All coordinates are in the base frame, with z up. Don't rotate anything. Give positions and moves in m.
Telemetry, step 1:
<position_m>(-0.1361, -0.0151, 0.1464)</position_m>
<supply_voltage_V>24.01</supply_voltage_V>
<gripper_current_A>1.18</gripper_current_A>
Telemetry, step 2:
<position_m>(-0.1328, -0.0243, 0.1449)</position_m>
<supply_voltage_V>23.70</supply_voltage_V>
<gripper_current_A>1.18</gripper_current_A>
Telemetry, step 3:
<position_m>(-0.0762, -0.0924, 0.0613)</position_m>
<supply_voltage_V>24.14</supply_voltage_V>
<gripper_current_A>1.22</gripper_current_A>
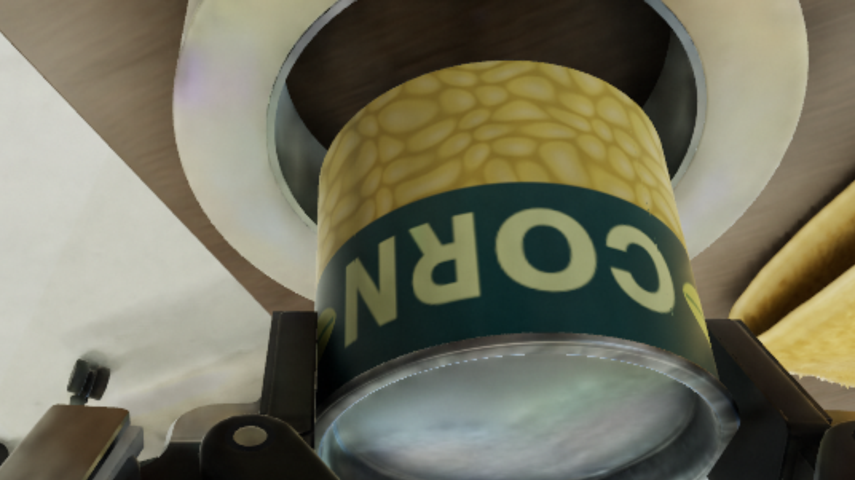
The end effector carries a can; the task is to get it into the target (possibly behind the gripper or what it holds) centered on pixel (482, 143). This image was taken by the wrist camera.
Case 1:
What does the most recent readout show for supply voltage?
24.14 V

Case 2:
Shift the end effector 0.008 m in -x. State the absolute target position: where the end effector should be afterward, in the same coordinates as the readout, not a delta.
(-0.0842, -0.0924, 0.0613)

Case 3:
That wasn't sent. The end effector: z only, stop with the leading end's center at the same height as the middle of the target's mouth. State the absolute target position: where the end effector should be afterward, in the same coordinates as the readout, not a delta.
(-0.0762, -0.0924, 0.0572)
